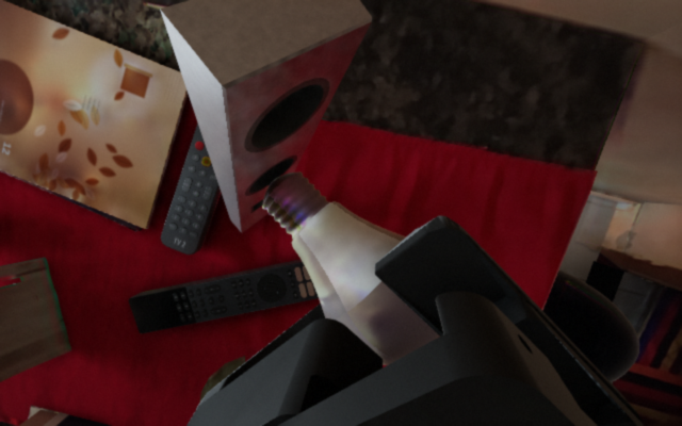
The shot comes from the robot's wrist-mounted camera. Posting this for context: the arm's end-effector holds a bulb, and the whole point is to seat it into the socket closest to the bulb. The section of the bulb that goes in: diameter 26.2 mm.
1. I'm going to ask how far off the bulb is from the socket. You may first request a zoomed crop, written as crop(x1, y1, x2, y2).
crop(190, 100, 440, 350)
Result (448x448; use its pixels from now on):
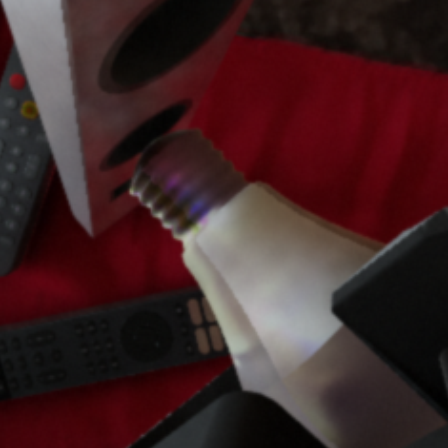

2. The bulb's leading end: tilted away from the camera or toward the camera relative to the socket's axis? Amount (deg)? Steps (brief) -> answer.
If it were straight, the bulb would be seen about 80° from end-on
It's seen about 73° from end-on
Its tail end leans 80 - 73 = 7° toward the camera, so its leading end points away from the camera
Answer: away, 7°

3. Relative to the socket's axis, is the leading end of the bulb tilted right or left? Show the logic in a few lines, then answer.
Leading end at [152, 147]
50 mm back along its center line: [276, 275]
If it were straight, that would be at [263, 283]
The difference has a component of 15.3 px right
At about 3.55 px/mm, that's 15.3 / 3.55 = 4.3 mm
Its tail end leans asin(4.3 / 50) = 5° that way, so its leading end points left
Answer: left

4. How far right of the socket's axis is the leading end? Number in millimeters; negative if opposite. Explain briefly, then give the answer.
Leading end at [152, 147], socket at [147, 135]
Gap along the axis ≈ 4.3 mm
Pushed straight in, it lands at [142, 134]
Its miss has a component of 3.3 px left
Scale that way ≈ 3.53 px/mm
Offset = 3.3 / 3.53 = 0.9 mm
Answer: -0.9
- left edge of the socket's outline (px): [107, 165]
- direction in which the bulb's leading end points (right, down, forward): [-0.70, -0.72, 0.03]
